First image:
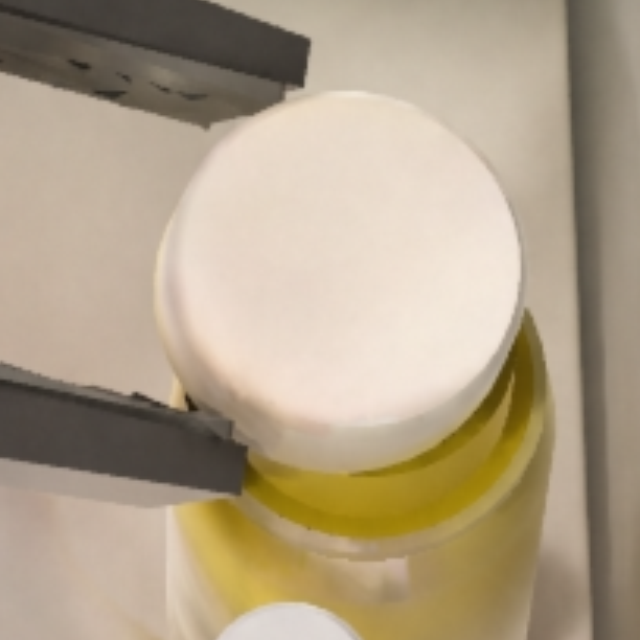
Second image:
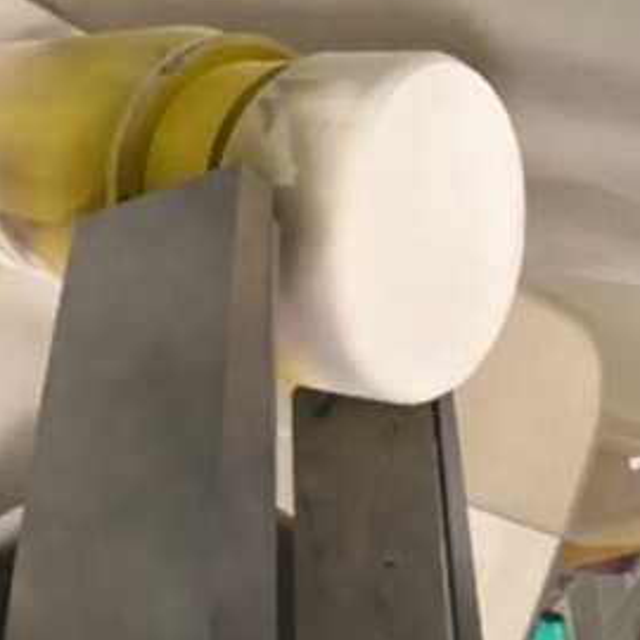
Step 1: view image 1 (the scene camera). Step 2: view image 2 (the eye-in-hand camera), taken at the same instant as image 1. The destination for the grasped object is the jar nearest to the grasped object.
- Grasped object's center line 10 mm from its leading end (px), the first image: [346, 272]

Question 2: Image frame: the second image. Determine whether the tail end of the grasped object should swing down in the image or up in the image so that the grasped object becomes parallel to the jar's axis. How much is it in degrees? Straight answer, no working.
Down, 3 deg

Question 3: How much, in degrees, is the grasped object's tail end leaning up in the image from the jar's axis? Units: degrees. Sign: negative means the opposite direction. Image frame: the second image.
3
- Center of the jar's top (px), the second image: [309, 189]
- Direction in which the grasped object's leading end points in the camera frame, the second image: [-0.79, -0.02, 0.62]

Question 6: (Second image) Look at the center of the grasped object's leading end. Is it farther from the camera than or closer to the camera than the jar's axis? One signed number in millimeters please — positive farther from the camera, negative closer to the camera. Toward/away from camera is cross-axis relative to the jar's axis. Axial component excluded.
-2.4

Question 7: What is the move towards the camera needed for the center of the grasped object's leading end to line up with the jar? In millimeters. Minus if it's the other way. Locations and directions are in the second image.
-2.4
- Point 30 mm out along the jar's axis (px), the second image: [559, 219]
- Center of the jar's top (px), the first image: [369, 337]
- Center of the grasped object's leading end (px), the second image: [323, 219]
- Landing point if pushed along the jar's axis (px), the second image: [288, 214]
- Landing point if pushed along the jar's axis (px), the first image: [331, 321]
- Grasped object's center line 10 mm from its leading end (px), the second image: [411, 227]

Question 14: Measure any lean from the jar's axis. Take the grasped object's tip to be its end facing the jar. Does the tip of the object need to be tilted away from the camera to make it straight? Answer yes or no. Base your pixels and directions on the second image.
yes

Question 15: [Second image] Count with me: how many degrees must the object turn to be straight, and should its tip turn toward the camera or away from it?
9 degrees, away from the camera.
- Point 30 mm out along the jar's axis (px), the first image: [380, 209]
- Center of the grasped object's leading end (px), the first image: [332, 300]
